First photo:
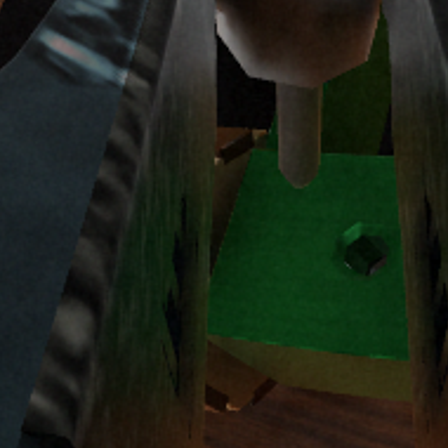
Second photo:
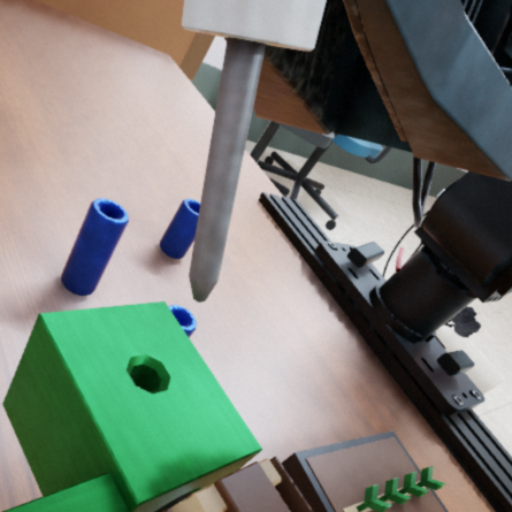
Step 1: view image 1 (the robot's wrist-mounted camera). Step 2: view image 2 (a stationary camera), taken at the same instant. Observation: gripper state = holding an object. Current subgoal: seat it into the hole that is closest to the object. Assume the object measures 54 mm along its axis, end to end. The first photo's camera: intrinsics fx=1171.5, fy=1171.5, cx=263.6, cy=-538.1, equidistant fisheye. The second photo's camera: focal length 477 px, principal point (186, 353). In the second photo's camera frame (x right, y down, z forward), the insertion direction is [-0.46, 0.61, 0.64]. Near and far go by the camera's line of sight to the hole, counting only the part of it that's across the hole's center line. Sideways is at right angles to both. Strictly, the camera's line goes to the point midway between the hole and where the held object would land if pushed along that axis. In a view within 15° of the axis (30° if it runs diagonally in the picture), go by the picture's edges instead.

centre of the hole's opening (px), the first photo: (363, 251)
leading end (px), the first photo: (299, 182)
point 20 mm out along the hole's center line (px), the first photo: (300, 192)
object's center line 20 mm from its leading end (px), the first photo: (299, 92)
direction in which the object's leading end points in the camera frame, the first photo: [0.02, 0.89, 0.45]
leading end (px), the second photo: (199, 300)
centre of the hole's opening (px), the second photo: (148, 373)
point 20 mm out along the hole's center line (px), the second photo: (205, 294)
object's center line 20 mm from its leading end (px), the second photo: (225, 156)
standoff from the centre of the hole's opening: 19.5 mm
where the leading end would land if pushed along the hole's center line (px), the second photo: (144, 378)
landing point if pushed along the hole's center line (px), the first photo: (360, 241)

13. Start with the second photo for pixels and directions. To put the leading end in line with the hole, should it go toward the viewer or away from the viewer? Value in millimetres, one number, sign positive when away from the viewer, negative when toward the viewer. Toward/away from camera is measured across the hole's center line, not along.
1.6

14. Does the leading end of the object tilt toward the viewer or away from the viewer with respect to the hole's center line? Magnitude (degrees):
5 degrees toward

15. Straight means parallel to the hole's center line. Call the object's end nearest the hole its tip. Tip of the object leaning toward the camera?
Yes

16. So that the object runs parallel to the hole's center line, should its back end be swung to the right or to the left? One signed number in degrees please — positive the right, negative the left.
22

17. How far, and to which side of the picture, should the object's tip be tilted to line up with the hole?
22° to the left

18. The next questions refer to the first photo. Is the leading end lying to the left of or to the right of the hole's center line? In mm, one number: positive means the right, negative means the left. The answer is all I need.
-0.3
